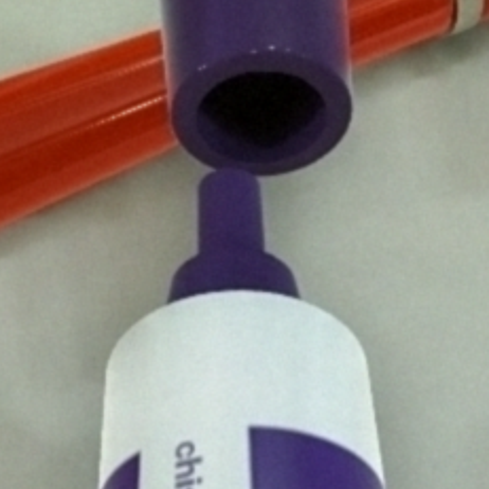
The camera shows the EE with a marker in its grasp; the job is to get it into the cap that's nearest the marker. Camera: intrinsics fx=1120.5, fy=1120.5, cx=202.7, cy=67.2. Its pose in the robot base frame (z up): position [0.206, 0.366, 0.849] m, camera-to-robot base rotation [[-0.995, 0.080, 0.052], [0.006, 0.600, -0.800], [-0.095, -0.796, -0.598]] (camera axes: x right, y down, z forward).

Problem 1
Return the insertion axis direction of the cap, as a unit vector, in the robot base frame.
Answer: [0.00, -0.99, 0.11]
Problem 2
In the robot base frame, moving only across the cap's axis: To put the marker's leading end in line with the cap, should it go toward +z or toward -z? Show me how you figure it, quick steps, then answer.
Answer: Move to the right ≈ 3.0 mm, along [-1.00, 0.00, -0.03]
Move away from the viewer ≈ 2.1 mm, along [0.03, -0.11, -0.99]
z: 3.0 × -0.03 + 2.1 × -0.99 = -2.2 mm
Answer: -z
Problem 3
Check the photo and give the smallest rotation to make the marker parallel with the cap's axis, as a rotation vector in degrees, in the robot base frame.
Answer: [-6, 0, 0]
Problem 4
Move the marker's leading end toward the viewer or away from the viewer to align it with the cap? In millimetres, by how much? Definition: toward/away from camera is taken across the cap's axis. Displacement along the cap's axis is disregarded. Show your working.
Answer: Leading end at (228, 173), cap at (261, 118)
Gap along the axis ≈ 7.8 mm
Pushed straight in, it lands at (225, 103)
Its miss has a component of 17.0 px toward the viewer
Scale that way ≈ 8.28 px/mm
Offset = 17.0 / 8.28 = 2.1 mm
Answer: 2.1 mm away
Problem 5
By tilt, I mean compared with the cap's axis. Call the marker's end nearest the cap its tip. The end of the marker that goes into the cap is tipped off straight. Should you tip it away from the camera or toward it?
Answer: toward
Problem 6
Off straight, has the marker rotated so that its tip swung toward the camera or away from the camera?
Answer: Away from the camera
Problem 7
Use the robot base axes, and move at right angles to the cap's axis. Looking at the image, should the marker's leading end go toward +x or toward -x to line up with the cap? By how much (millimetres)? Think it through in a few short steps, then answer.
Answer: Move to the right ≈ 3.0 mm, along [-1.00, 0.00, -0.03]
Move away from the viewer ≈ 2.1 mm, along [0.03, -0.11, -0.99]
x: 3.0 × -1.0 + 2.1 × 0.03 = -2.9 mm
Answer: 2.9 mm -x
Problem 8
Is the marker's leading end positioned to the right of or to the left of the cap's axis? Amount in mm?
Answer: 3.0 mm left
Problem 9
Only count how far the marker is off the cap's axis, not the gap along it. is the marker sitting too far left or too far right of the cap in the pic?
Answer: too far left
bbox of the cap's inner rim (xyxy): [195, 70, 327, 163]
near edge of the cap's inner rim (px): (259, 70)
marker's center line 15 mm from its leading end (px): (234, 324)
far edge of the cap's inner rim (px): (263, 162)
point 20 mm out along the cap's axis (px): (276, 318)
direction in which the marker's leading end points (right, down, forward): [-0.01, -0.61, 0.79]
